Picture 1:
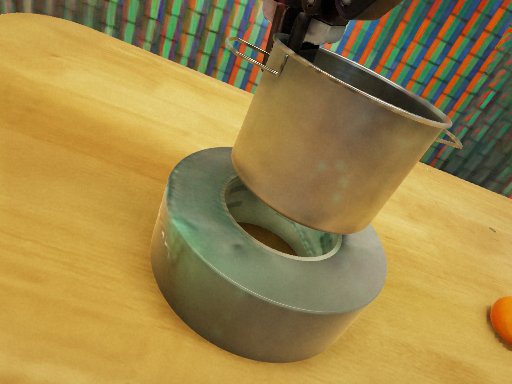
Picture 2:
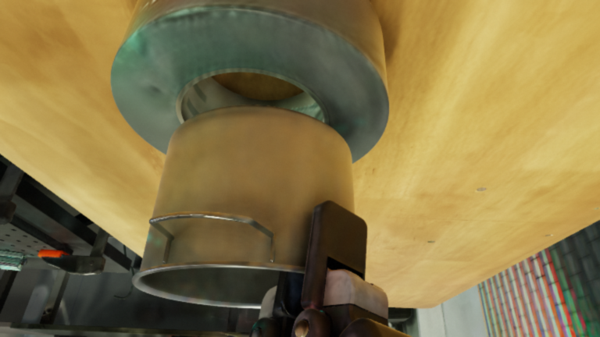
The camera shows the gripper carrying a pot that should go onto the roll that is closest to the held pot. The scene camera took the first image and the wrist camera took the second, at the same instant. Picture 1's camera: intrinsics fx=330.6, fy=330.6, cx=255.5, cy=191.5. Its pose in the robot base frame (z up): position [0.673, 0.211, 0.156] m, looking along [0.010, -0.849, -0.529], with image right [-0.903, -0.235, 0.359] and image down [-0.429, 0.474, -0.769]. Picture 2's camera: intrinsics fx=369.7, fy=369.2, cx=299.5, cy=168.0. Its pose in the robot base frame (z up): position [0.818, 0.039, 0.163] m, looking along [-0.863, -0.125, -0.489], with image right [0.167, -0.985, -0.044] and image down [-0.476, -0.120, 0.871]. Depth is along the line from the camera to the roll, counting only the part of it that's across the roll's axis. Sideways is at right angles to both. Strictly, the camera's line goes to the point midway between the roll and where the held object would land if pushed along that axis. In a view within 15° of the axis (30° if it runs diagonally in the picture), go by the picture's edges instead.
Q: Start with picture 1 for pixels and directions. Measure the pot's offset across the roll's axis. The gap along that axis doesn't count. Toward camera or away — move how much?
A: 6.7 mm toward the camera.

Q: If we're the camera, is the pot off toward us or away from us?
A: away from us

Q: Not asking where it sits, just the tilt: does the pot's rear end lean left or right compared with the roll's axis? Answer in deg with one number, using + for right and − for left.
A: 1

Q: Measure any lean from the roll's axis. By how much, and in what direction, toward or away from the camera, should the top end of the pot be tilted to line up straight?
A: 2° toward the camera

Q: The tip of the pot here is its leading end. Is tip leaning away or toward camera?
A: toward
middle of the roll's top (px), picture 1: (282, 210)
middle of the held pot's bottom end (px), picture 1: (300, 183)
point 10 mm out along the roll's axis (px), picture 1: (289, 197)
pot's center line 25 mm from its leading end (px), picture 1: (320, 148)
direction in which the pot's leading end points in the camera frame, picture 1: [-0.38, 0.78, 0.50]
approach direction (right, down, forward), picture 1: [-0.36, 0.77, 0.53]
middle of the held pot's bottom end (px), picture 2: (262, 155)
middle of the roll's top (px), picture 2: (253, 122)
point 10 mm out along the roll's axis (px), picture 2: (251, 138)
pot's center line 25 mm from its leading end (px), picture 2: (258, 200)
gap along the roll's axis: 18.2 mm
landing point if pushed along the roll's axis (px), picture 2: (265, 126)
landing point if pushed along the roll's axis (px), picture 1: (288, 206)
